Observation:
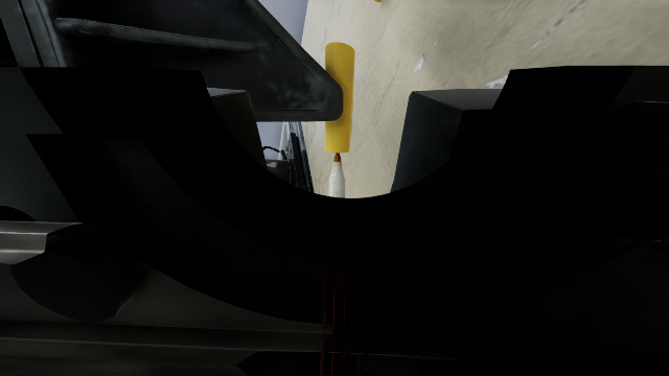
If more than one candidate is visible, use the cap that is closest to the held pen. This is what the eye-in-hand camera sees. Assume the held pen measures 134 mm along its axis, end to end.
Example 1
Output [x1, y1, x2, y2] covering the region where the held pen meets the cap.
[300, 120, 410, 230]
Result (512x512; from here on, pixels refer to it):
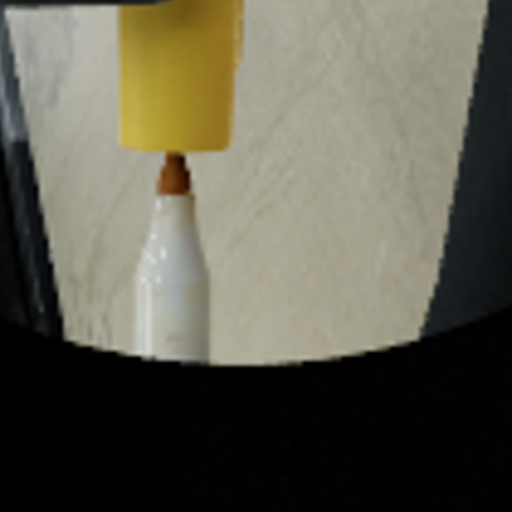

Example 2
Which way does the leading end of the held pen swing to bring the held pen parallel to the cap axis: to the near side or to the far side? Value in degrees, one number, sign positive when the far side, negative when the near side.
-1

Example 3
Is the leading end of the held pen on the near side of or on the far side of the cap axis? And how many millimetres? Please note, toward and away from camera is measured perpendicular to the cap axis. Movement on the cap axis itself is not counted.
Can't tell exactly from this view: probably between 5 mm to the near side and 9 mm to the far side. I'd look again from closer, or from another side.
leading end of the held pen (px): (175, 146)
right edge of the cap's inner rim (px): (224, 146)
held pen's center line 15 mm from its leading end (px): (173, 292)
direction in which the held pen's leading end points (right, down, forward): [0.01, -0.96, -0.28]

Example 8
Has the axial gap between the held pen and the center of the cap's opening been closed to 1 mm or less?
yes
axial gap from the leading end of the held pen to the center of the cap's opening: 1 mm
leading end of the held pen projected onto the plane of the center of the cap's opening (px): (175, 140)
